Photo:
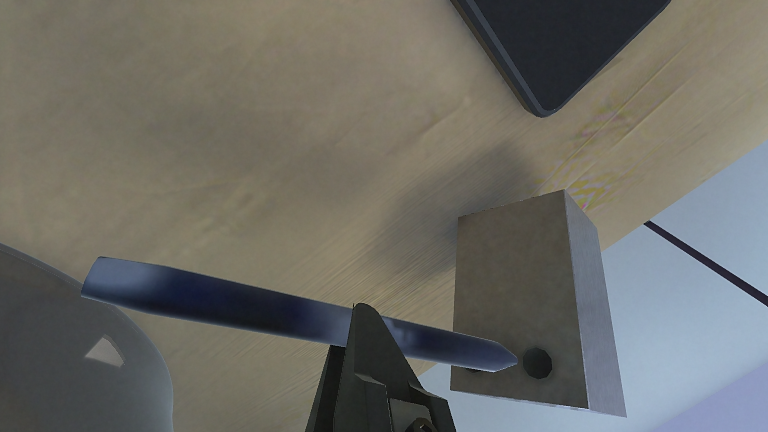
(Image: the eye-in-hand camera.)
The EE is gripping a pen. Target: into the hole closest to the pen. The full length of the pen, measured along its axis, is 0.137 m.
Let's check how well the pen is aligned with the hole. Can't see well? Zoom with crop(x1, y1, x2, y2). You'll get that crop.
crop(440, 290, 570, 420)
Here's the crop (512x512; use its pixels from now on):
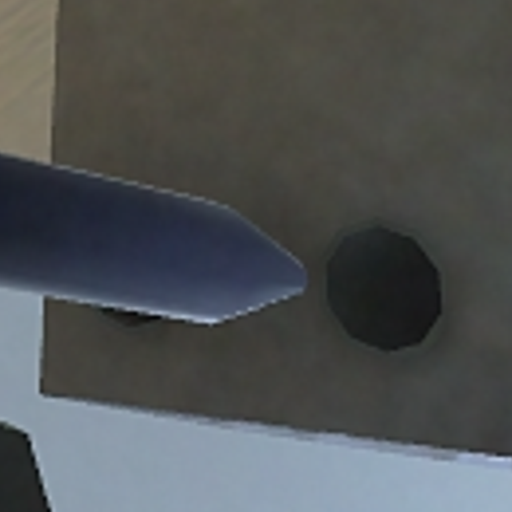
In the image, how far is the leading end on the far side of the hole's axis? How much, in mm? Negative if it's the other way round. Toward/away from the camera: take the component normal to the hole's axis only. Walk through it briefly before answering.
Leading end at [294, 277], hole at [382, 287]
Gap along the axis ≈ 16.7 mm
Pushed straight in, it lands at [365, 301]
Its miss has a component of 13.5 px away from the camera
Scale that way ≈ 9.67 px/mm
Offset = 13.5 / 9.67 = 1.4 mm
Answer: 1.4
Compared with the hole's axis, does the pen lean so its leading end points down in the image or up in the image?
Up
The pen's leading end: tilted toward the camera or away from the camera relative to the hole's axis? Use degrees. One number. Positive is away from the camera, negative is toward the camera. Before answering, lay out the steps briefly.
If it were straight, the pen would be seen about 26° from end-on
It's seen about 38° from end-on
Its back end leans 38 - 26 = 12° away from the camera, so its leading end points toward the camera
Answer: -12
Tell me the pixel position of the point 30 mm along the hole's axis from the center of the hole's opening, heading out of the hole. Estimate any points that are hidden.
[246, 239]
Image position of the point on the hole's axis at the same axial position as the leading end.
[311, 262]
